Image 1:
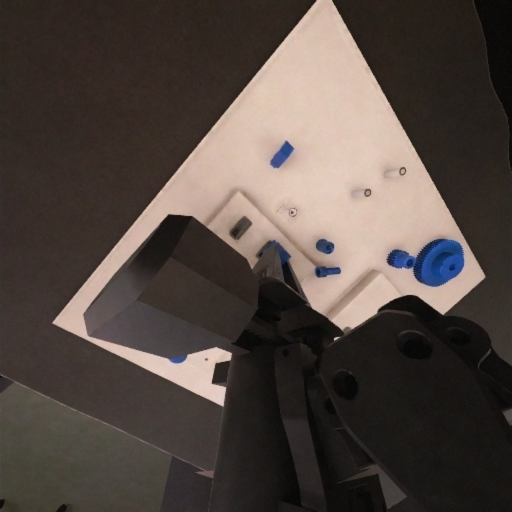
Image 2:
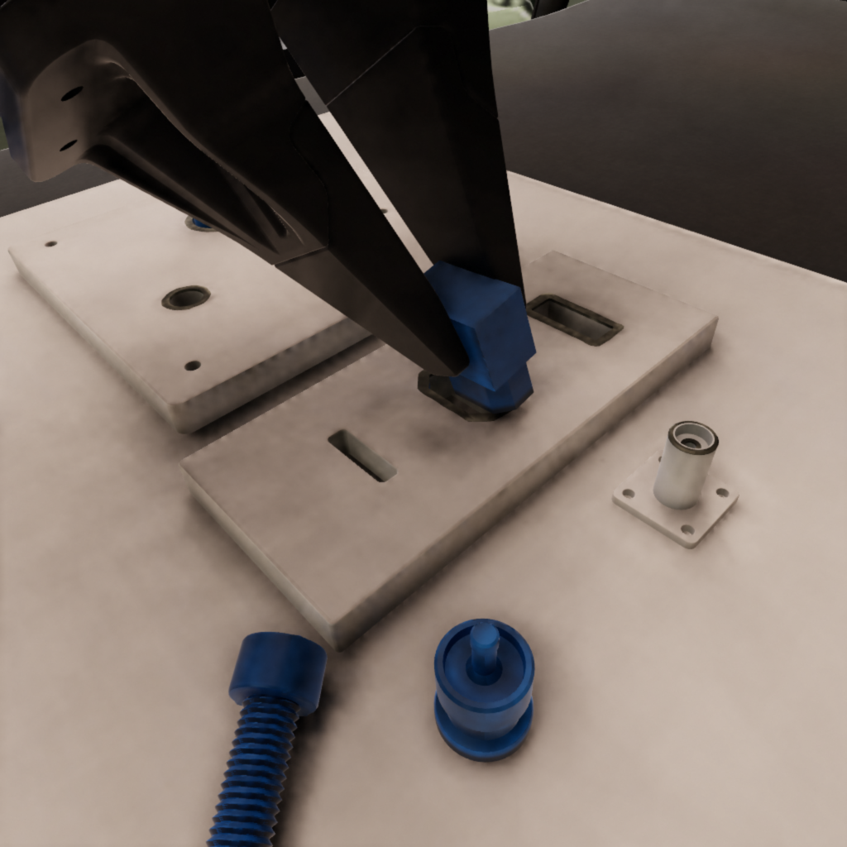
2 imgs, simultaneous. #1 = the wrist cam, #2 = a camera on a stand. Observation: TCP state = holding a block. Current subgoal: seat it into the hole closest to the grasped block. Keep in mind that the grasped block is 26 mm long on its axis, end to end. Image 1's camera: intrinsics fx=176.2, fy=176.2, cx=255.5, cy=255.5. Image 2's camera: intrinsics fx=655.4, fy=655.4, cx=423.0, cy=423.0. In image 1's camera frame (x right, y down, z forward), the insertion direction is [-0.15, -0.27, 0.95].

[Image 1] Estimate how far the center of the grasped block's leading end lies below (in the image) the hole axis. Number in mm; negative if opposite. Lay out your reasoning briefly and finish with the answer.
Leading end at (270, 247), hole at (267, 252)
Gap along the axis ≈ 2.3 mm
Pushed straight in, it lands at (270, 247)
Its miss has a component of 4.7 px toward the top of the picture
Scale that way ≈ 0.94 px/mm
Offset = 4.7 / 0.94 = 5.0 mm
Answer: -5.0

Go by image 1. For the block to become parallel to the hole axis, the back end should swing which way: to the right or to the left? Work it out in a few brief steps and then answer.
Leading end at (270, 247)
10 mm back along its center line: (273, 252)
If it were straight, that would be at (273, 250)
The difference has a component of 0.8 px to the right
At about 1.0 px/mm, that's 0.8 / 1.0 = 0.8 mm
Its back end leans asin(0.8 / 10) = 5° that way, so its leading end points to the left
Answer: Left

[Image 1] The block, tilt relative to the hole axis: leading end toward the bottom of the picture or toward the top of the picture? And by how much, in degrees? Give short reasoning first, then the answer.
Leading end at (270, 247)
10 mm back along its center line: (273, 252)
If it were straight, that would be at (273, 250)
The difference has a component of 2.4 px toward the bottom of the picture
At about 1.0 px/mm, that's 2.4 / 1.0 = 2.4 mm
Its back end leans asin(2.4 / 10) = 14° that way, so its leading end points toward the top of the picture
Answer: 14° up

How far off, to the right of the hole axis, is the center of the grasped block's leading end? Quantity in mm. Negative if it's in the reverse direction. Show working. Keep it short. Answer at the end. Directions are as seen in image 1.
Leading end at (270, 247), hole at (267, 252)
Gap along the axis ≈ 2.3 mm
Pushed straight in, it lands at (270, 247)
Its miss has a component of 2.8 px to the right
Scale that way ≈ 0.94 px/mm
Offset = 2.8 / 0.94 = 3.0 mm
Answer: 3.0
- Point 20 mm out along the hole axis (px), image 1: (271, 257)
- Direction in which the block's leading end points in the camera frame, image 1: [-0.23, -0.49, 0.84]
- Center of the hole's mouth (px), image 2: (464, 389)
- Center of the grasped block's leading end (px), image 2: (488, 390)
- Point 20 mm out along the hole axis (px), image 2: (463, 309)
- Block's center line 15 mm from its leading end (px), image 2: (470, 335)
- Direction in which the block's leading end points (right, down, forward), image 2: [0.30, 0.66, 0.69]
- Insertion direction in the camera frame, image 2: [0.05, 0.74, 0.67]
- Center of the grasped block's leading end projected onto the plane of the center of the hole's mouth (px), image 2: (488, 398)

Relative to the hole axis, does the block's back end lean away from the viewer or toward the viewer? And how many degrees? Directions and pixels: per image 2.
5° toward

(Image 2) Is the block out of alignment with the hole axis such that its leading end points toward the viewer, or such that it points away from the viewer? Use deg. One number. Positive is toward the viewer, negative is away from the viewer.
-5

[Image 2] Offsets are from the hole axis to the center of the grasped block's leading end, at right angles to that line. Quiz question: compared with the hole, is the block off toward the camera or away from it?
Toward it

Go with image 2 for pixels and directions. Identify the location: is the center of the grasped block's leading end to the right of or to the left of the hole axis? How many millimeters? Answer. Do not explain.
5.0 mm right

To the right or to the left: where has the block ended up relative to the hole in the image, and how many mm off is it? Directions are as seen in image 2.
To the right, 5.0 mm
